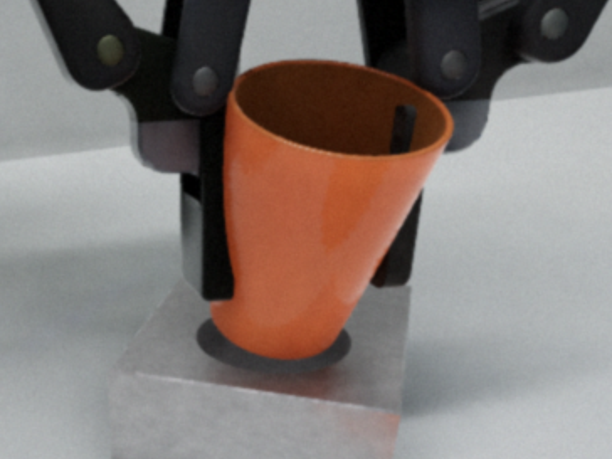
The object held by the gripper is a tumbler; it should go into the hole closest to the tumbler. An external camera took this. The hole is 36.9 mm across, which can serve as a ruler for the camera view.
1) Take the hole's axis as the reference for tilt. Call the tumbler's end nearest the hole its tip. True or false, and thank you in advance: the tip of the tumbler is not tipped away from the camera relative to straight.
False

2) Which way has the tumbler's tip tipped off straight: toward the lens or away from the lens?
Away from the lens, by 14°.

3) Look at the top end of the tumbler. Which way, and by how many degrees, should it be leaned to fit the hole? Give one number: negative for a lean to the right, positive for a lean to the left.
+10°

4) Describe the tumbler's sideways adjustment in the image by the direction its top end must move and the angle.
Left, 10°

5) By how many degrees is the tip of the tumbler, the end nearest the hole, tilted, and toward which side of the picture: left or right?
10° to the left

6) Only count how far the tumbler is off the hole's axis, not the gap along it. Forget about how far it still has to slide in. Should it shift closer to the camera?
No

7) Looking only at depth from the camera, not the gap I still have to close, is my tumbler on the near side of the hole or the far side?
It's on the near side.
